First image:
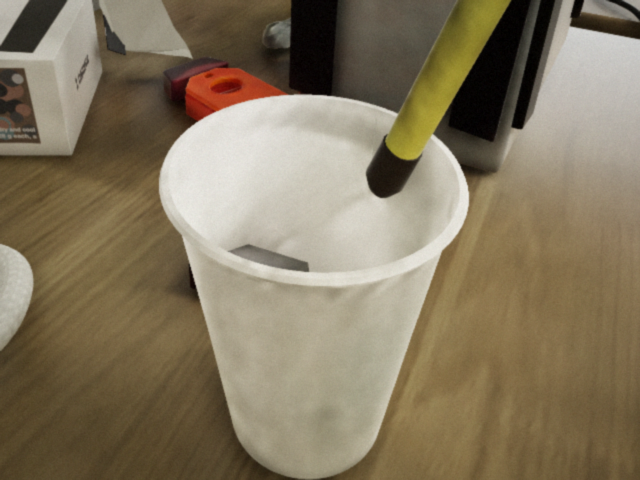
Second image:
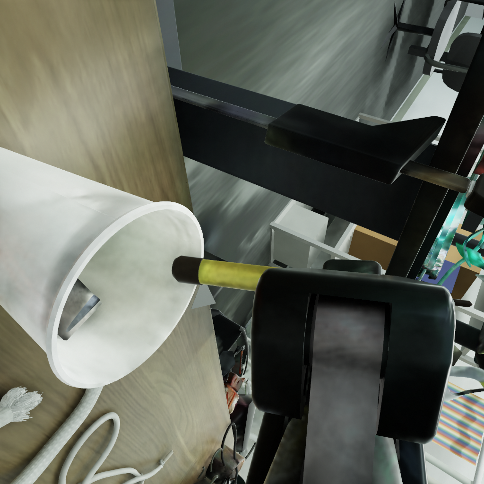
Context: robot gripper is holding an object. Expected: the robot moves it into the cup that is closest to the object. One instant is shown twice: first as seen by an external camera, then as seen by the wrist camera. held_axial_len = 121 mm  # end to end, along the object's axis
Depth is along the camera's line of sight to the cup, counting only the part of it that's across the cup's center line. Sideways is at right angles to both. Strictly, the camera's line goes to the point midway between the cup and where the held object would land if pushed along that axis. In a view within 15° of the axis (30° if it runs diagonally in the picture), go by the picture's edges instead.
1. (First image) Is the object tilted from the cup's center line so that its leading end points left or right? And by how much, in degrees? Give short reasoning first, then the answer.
Leading end at x=380, y=187
50 mm back along its center line: x=472, y=19
If it were straight, that would be at x=404, y=1
The difference has a component of 70.3 px right
At about 4.47 px/mm, that's 70.3 / 4.47 = 15.7 mm
Its back end leans asin(15.7 / 50) = 18° that way, so its leading end points left
Final answer: Left, 18°
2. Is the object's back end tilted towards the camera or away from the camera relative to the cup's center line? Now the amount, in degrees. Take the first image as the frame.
Towards, 1°
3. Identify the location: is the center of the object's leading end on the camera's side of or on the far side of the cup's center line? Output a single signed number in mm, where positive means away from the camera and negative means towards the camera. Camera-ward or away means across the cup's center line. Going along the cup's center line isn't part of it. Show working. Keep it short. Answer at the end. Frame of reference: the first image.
The first image: leading end at x=380, y=187, cup at x=312, y=171
The second image: leading end at x=175, y=269, cup at x=141, y=298
Let g be the gap along the axis, d the offset away from the first image's camera, and s the offset to the right in the first image
s ≈ 18.9 mm
In the first image it looks -3.1 mm out along the axis: 0.84 g + 0.54 d - 0.03 s = -3.1
In the second image it looks 5.6 mm out along the axis: 0.86 g - 0.51 d + 0.01 s = 5.6
Solving: g = 1.8 mm, d = -7.5 mm
Final answer: -7.5
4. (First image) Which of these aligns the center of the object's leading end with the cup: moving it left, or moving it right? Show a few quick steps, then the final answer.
Leading end at x=380, y=187, cup at x=312, y=171
Gap along the axis ≈ 1.8 mm
Pushed straight in, it lands at x=380, y=192
Its miss has a component of 68.7 px right
Scale that way ≈ 3.64 px/mm
Offset = 68.7 / 3.64 = 18.9 mm
Final answer: Left
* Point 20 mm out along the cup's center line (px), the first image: x=316, y=107
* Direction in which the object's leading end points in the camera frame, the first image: [-0.36, 0.71, 0.61]
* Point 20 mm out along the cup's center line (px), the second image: x=178, y=320
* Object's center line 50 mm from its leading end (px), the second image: x=283, y=285
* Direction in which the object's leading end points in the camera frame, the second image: [-0.96, -0.12, 0.25]
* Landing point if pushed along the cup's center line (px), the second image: x=172, y=267
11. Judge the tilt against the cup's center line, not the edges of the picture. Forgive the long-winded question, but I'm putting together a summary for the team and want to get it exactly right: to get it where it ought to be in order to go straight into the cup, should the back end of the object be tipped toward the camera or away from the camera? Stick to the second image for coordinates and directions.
Toward
